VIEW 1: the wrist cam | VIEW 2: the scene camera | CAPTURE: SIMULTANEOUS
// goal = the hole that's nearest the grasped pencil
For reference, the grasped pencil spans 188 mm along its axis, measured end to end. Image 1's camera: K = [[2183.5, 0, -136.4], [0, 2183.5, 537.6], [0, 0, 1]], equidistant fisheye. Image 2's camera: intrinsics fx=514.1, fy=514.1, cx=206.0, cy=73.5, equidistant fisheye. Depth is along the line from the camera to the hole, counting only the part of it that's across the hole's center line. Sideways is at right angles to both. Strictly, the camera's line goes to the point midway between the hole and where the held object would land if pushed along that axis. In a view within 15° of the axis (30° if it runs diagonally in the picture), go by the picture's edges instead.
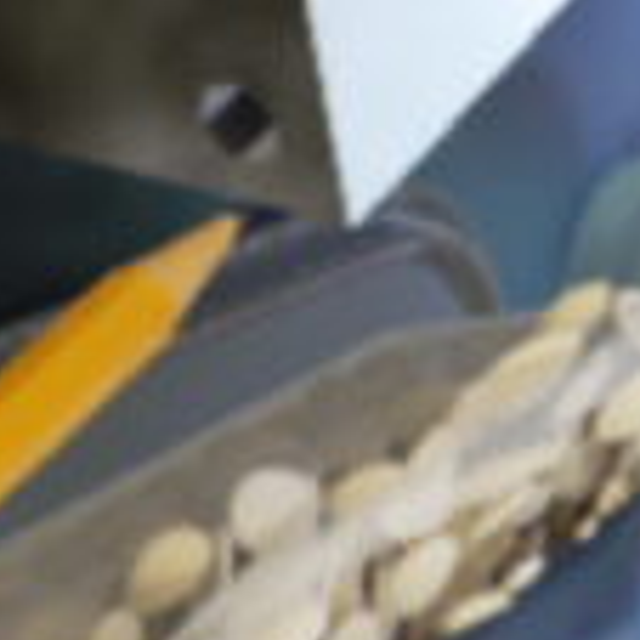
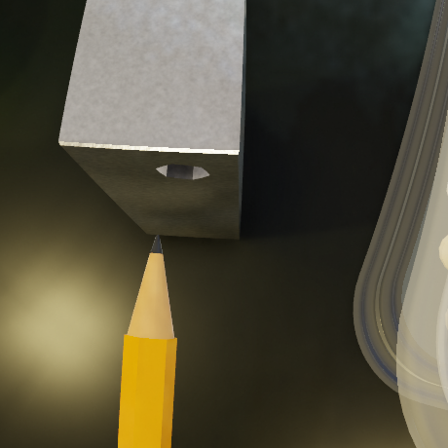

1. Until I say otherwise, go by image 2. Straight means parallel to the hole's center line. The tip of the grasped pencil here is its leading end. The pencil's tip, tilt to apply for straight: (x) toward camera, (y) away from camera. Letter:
y
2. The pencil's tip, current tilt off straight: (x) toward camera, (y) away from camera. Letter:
x
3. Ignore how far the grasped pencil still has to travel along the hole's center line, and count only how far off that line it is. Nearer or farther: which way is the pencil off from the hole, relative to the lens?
Nearer
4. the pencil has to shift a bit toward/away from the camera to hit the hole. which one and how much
away, 10.4 mm
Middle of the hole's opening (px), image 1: (238, 123)
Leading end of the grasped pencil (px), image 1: (248, 205)
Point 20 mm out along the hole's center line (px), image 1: (123, 233)
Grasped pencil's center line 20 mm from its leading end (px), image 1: (116, 328)
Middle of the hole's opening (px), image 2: (183, 172)
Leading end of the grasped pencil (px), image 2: (157, 234)
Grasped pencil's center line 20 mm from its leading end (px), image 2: (149, 361)
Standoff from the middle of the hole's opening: 13.6 mm
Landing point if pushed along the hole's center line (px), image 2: (165, 152)
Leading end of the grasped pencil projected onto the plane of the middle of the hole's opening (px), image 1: (324, 128)
